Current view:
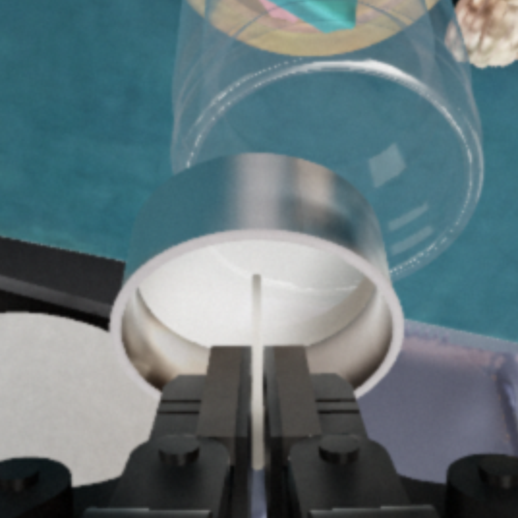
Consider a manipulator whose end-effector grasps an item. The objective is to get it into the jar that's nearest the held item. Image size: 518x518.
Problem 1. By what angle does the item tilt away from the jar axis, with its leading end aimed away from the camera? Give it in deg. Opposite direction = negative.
-1.1

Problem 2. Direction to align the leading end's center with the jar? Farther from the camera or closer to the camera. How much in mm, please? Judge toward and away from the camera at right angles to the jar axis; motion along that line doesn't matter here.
Closer, 2 mm

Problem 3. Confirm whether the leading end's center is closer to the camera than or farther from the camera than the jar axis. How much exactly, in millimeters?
Farther, 2 mm

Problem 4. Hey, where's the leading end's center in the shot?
[256, 251]

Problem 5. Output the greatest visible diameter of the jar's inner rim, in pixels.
276 px

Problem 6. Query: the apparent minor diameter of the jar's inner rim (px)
213 px

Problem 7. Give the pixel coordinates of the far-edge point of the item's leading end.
[263, 333]

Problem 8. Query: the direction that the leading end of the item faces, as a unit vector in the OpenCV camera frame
[-0.01, -0.70, 0.72]

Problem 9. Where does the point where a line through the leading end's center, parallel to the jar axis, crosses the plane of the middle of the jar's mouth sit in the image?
[256, 201]

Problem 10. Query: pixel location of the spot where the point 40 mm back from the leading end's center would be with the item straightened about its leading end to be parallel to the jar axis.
[255, 424]

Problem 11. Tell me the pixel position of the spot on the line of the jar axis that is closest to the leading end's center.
[332, 240]

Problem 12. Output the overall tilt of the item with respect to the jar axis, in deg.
1.2°
